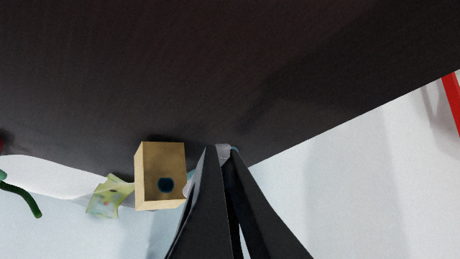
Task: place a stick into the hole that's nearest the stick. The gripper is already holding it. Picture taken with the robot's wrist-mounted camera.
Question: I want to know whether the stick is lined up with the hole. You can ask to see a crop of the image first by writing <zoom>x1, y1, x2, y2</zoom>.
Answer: <zoom>130, 150, 230, 250</zoom>
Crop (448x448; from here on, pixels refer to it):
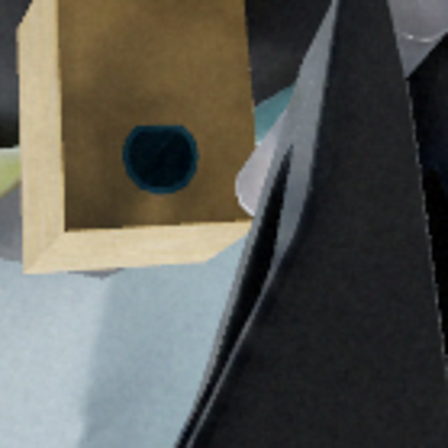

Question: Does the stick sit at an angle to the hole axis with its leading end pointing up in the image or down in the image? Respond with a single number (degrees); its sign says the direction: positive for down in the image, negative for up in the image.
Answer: 3

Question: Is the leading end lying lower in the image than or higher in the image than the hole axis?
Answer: Lower

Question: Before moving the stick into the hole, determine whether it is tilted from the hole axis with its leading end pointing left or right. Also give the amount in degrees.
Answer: 5° right

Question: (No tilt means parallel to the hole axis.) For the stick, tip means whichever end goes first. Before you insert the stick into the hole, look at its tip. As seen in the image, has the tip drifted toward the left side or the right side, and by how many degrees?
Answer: The right side, 5 degrees

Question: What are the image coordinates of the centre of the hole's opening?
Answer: [161, 155]

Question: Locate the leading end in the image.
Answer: [267, 187]

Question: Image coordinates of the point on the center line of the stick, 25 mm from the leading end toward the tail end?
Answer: [323, 118]

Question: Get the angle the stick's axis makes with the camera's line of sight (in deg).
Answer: 21

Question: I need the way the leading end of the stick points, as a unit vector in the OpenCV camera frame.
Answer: [-0.34, 0.46, 0.82]

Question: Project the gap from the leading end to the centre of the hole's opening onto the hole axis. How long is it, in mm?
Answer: 23 mm

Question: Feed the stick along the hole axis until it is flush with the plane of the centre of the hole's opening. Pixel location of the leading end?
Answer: [212, 227]

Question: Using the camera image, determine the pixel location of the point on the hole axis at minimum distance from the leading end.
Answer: [210, 107]

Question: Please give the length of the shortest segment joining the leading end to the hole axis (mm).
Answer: 12
